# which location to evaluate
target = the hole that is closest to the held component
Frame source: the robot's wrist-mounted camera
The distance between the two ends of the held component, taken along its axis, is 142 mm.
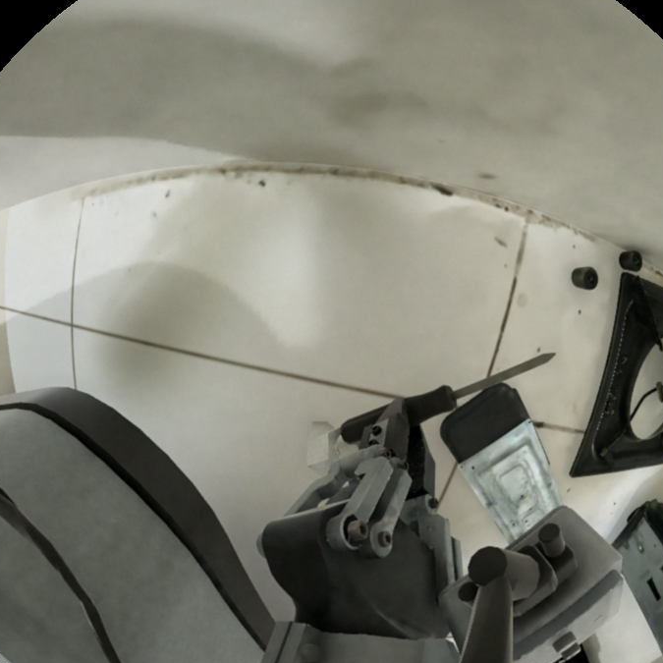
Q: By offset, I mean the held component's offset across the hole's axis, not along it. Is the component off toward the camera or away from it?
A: away
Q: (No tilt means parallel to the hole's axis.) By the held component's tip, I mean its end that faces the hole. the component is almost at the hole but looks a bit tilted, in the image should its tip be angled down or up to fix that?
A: its tip should be angled down.
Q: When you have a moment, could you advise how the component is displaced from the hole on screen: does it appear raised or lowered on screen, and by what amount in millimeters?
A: Raised, 9.3 mm
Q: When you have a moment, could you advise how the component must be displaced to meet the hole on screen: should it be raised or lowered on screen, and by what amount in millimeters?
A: Lowered, 9.3 mm
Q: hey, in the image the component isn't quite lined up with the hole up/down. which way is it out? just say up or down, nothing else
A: up
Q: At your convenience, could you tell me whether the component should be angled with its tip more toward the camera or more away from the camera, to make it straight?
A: Away
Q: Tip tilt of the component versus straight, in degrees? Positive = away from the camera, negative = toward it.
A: -10°
